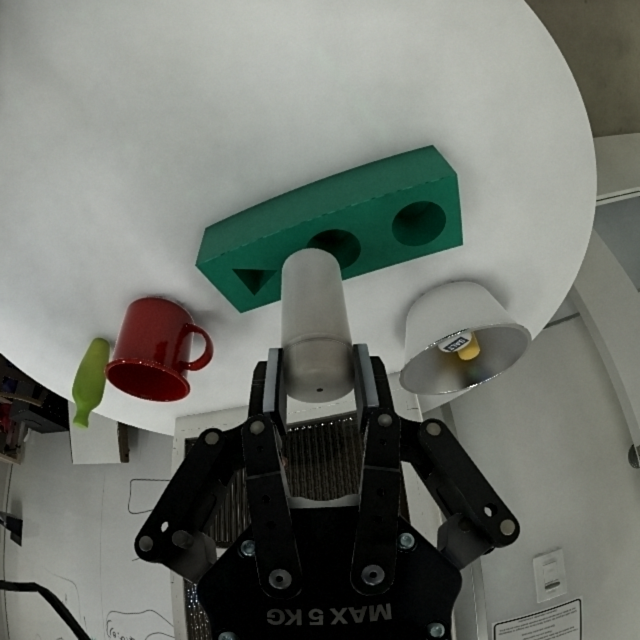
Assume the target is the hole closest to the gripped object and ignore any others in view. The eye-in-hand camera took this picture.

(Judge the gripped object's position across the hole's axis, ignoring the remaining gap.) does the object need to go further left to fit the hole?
no
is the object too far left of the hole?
yes
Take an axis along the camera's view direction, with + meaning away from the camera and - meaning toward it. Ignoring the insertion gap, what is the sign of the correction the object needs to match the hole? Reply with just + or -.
+
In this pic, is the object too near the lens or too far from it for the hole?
Too near
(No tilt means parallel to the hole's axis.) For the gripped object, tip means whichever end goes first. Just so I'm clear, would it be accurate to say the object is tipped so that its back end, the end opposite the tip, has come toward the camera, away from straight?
Yes
